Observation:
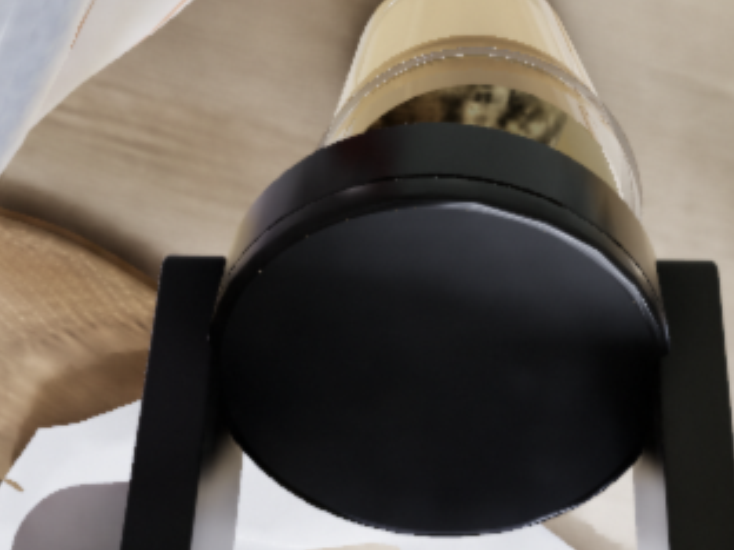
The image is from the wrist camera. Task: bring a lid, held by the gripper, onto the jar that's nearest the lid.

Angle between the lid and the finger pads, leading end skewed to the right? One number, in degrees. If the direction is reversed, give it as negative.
0

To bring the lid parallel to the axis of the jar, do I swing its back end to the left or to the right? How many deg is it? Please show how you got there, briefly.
Leading end at (440, 313)
10 mm back along its center line: (436, 370)
If it were straight, that would be at (440, 350)
The difference has a component of 3.9 px to the left
At about 9.17 px/mm, that's 3.9 / 9.17 = 0.4 mm
Its back end leans asin(0.4 / 10) = 2° that way, so its leading end points to the right
Answer: Right, 2 degrees

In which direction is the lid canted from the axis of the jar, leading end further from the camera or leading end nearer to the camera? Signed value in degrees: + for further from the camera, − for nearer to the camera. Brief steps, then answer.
If it were straight, the lid would be seen about 24° from end-on
It's seen about 39° from end-on
Its back end leans 39 - 24 = 15° further from the camera, so its leading end points nearer to the camera
Answer: -15
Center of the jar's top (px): (473, 236)
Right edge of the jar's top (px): (643, 231)
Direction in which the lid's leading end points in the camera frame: [0.07, -0.65, 0.76]

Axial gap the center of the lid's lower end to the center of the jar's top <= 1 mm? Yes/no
No
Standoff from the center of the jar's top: 26.5 mm
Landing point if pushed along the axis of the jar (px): (441, 234)
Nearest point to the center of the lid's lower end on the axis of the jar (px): (477, 314)
